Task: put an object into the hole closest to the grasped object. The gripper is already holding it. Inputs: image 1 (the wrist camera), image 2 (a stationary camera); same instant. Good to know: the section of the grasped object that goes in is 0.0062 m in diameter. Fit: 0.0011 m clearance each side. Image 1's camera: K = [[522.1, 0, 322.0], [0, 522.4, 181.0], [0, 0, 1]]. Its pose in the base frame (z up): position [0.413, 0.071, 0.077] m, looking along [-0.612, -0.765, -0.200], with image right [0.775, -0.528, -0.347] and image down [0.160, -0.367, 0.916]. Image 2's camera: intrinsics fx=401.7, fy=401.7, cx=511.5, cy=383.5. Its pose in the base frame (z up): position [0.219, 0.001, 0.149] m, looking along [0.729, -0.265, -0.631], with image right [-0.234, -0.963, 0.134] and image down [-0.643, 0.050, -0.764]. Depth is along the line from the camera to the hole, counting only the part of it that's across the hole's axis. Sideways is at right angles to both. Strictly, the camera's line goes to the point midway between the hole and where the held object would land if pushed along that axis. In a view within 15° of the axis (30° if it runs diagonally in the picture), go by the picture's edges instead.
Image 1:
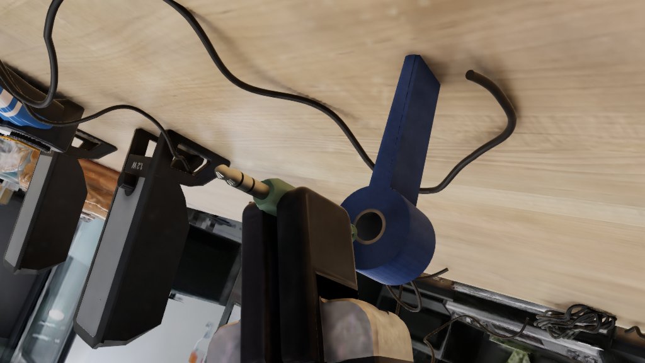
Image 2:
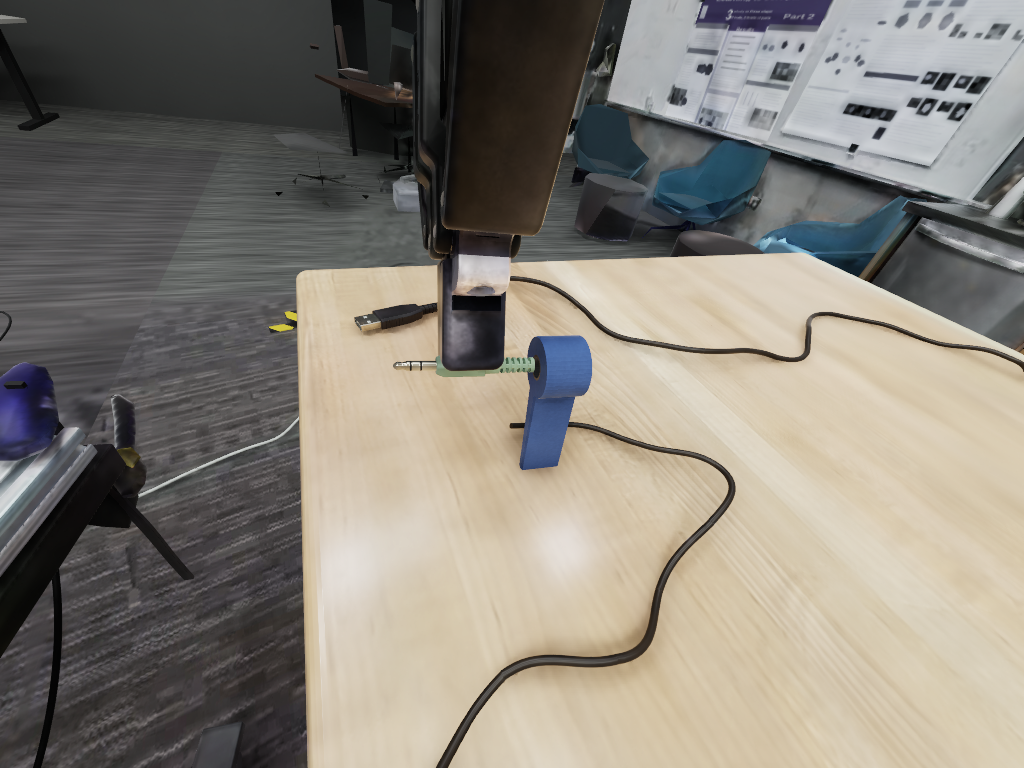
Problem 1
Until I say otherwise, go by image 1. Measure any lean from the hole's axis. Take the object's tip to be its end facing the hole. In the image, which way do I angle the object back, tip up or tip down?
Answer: Tip down
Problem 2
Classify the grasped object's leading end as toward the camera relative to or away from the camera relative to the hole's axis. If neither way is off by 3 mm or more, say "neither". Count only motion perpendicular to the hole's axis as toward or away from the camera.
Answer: neither
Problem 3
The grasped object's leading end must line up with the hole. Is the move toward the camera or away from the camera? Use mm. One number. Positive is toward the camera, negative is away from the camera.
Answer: 2
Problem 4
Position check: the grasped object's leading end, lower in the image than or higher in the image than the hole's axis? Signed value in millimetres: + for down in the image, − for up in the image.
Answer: 5
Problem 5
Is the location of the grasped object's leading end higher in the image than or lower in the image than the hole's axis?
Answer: Lower
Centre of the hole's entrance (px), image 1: (368, 226)
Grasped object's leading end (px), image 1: (348, 234)
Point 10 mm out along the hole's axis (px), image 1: (351, 214)
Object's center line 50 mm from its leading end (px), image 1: (220, 171)
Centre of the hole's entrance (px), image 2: (536, 367)
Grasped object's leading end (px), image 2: (532, 364)
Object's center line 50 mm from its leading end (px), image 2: (396, 365)
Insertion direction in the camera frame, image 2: [0.96, -0.05, 0.26]
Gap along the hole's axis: 3 mm
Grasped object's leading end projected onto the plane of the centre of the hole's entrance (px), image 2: (540, 364)
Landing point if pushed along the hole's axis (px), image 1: (354, 237)
